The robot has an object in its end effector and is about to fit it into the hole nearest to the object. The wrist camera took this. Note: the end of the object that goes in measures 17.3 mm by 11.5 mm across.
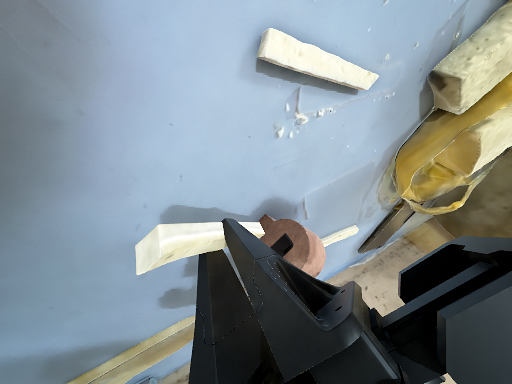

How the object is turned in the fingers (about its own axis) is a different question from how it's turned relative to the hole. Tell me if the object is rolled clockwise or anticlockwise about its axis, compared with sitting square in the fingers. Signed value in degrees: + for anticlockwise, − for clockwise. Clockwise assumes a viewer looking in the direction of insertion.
-7

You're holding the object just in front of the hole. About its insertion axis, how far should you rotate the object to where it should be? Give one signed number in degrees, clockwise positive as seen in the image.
-12°

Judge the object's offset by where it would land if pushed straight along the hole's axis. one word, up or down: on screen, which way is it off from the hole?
up

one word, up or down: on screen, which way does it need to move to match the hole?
down

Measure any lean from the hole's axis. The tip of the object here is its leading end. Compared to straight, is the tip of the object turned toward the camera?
No

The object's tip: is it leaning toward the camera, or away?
away

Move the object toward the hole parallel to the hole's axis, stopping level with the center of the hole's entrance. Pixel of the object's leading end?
(277, 241)

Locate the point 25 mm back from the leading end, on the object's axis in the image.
(241, 234)

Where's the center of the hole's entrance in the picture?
(281, 247)

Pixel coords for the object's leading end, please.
(255, 232)

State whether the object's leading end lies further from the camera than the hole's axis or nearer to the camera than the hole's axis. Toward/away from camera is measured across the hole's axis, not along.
Further

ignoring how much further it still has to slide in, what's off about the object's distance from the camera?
it's too far

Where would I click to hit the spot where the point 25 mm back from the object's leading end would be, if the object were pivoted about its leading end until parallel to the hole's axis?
(236, 224)

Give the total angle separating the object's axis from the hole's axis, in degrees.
21
